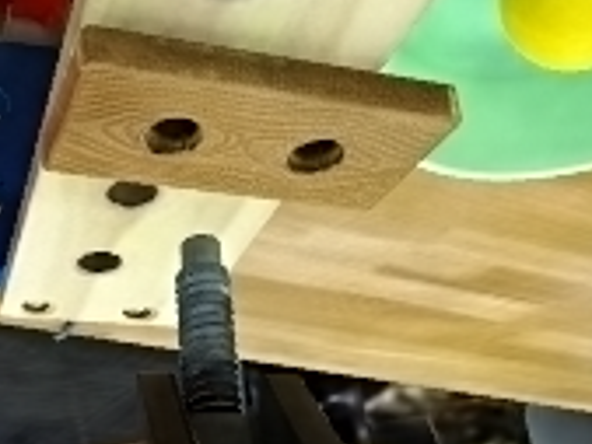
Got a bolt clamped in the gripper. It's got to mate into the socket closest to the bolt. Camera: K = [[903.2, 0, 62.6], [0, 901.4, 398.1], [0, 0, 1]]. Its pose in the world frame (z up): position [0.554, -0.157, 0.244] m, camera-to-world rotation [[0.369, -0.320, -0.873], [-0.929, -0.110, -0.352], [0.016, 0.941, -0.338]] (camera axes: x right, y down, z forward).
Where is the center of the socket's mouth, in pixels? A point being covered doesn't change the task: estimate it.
(173, 137)

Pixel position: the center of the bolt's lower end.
(200, 244)

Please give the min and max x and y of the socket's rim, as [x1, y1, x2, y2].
[144, 119, 202, 154]

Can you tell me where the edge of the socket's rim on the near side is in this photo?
(172, 119)

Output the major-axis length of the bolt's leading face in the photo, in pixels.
41

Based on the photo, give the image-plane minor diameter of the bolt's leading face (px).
23

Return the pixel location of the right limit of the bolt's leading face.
(220, 242)

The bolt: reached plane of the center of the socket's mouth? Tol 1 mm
No

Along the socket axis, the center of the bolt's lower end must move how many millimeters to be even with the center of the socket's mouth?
33 mm

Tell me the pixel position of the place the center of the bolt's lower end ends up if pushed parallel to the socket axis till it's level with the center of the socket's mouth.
(189, 112)

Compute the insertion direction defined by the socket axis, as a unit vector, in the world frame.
[0.00, 0.00, -1.00]

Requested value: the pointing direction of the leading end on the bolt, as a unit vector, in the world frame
[-0.07, -0.05, -1.00]

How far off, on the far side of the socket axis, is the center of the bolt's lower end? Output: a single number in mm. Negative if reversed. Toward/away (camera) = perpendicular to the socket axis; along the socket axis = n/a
-8

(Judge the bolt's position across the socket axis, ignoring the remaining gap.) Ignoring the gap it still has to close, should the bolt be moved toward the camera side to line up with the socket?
No

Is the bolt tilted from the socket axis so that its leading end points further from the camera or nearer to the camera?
Further

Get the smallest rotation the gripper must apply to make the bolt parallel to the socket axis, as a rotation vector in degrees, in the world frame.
[3, -4, 0]

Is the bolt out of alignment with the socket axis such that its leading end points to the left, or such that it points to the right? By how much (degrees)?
0°

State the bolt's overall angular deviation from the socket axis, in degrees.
5
